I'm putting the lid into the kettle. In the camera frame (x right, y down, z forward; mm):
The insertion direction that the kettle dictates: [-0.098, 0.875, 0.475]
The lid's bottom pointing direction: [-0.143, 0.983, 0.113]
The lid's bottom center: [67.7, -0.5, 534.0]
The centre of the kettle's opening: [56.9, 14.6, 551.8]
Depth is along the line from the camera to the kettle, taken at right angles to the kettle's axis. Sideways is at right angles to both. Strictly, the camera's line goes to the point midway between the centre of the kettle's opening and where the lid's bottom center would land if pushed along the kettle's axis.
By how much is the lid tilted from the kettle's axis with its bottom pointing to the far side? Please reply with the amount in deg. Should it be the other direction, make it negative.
-22

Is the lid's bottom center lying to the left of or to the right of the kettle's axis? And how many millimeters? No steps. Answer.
right, 10.0 mm

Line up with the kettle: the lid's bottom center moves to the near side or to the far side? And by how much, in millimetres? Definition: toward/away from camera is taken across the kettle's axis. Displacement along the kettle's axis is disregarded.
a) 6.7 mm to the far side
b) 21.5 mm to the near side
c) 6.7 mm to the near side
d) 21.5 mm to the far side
a
